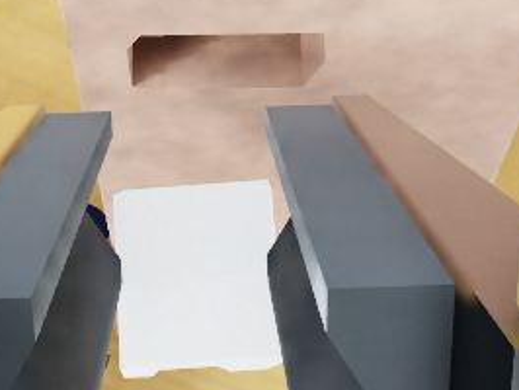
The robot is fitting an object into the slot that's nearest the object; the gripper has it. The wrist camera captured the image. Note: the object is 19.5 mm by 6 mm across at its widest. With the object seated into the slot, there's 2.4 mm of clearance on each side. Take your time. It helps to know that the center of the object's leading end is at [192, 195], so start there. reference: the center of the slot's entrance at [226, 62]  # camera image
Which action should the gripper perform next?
Swing the object's rear end 3° to the left and 7° nearer to the camera, pivoting on its leading end. Move the object 4.3 mm to the right and 5.7 mm nearer to the camera. Then slide it straight in.

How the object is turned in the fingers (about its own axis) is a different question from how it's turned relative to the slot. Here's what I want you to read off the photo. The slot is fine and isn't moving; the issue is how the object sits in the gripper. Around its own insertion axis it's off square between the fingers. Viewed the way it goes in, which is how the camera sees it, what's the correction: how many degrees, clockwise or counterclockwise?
2 degrees clockwise

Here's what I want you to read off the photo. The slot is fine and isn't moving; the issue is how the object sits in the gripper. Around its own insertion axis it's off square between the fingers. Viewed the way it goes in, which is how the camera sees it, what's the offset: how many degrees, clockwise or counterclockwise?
2 degrees counterclockwise

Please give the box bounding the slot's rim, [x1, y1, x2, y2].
[128, 32, 325, 89]

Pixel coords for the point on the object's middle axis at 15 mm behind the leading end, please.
[199, 311]

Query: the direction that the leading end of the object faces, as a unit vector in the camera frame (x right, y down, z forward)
[-0.06, -0.98, 0.20]

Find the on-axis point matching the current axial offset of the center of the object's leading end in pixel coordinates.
[227, 170]

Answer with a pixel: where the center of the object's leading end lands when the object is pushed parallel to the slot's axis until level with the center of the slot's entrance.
[192, 89]
